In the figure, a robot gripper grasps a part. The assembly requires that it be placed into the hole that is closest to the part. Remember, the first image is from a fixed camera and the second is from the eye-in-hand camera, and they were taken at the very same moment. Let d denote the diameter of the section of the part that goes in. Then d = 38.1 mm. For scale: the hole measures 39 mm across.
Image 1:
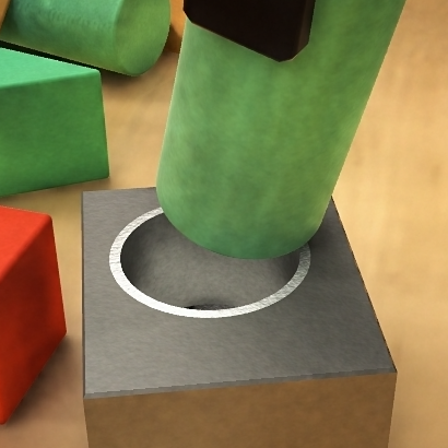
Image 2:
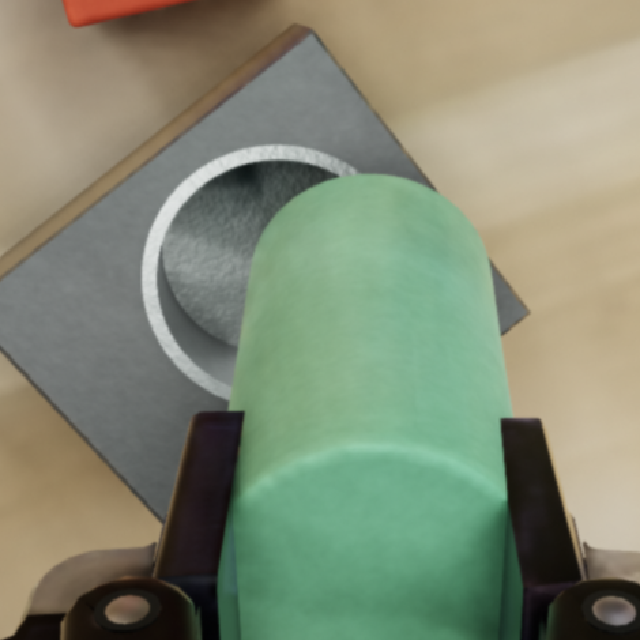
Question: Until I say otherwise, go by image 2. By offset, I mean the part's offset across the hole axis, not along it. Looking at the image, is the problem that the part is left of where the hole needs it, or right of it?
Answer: It's right of it.
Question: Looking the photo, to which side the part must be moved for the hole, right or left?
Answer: Left
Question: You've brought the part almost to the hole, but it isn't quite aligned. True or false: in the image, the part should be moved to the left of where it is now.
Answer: True
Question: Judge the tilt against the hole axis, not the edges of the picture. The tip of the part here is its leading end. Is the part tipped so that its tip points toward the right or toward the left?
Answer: Its tip points toward the right.
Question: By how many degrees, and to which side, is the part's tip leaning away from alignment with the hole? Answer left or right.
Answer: 7 degrees, right
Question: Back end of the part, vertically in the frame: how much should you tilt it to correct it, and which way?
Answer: 16°, up
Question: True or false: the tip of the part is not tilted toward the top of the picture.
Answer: False
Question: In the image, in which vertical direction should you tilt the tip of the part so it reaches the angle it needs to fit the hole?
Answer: Down
